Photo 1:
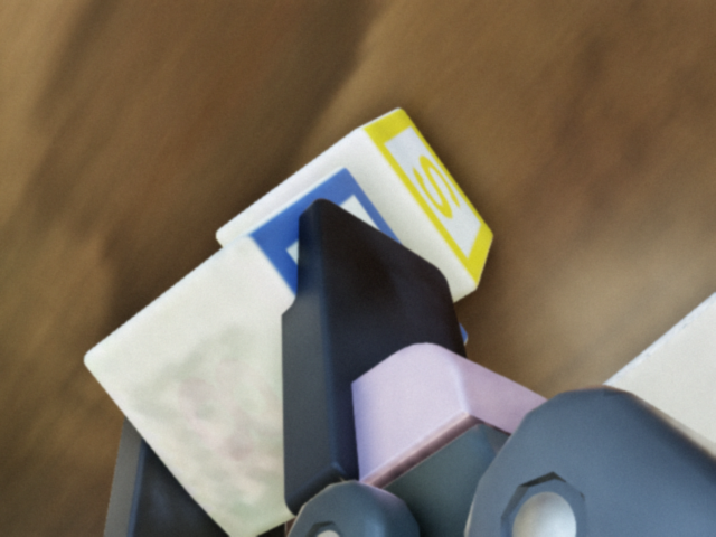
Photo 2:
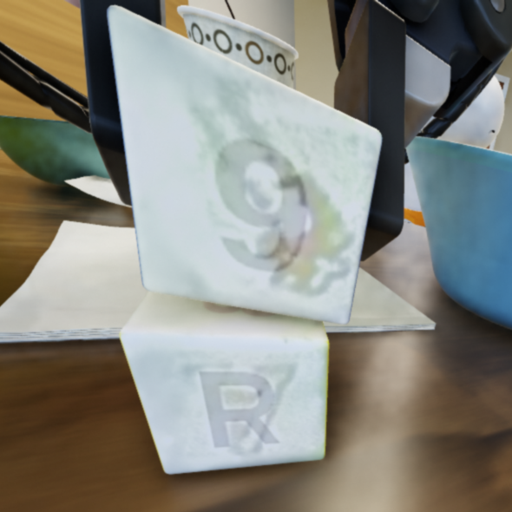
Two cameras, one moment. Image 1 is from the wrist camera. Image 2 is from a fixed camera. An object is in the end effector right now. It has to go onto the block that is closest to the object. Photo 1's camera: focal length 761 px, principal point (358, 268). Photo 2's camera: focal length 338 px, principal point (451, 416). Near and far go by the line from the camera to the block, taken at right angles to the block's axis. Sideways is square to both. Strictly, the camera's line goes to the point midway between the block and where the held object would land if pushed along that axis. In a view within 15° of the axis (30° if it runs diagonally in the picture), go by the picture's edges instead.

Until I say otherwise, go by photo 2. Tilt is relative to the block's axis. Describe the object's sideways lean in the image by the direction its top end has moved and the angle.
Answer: Right, 7°
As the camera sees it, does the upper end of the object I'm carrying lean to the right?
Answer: Yes
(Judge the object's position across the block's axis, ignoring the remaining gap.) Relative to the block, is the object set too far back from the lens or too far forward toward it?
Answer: Too far back from the lens, 3.6 mm.
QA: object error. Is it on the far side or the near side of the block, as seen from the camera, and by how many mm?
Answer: Far side, 3.6 mm
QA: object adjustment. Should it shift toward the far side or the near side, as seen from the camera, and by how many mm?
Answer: Near side, 3.6 mm
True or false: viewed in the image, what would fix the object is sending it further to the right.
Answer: False
